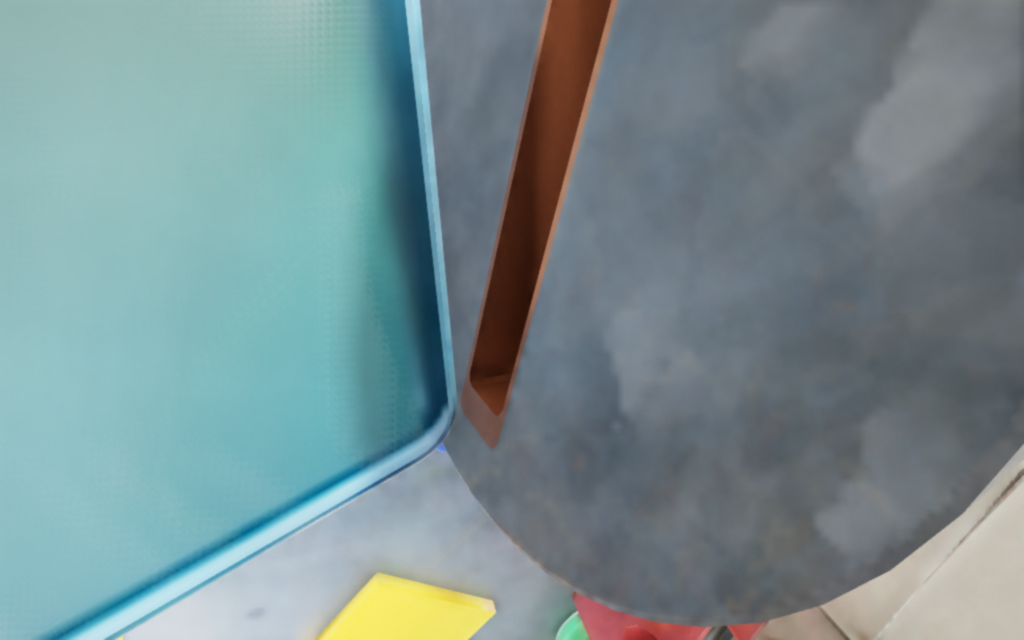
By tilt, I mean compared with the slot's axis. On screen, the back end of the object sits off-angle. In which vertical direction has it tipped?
Down
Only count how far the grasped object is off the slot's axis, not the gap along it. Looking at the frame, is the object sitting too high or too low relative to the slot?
Too low
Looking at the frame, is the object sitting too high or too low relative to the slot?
Too low
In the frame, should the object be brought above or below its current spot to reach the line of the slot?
Above
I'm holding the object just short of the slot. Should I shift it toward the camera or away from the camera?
I should shift it away from the camera.
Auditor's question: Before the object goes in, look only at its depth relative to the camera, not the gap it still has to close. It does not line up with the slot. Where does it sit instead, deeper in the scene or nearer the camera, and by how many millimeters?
Nearer the camera, 4.4 mm
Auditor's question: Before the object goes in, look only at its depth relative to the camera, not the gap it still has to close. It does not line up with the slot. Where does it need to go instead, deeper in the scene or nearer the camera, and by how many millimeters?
Deeper in the scene, 4.4 mm
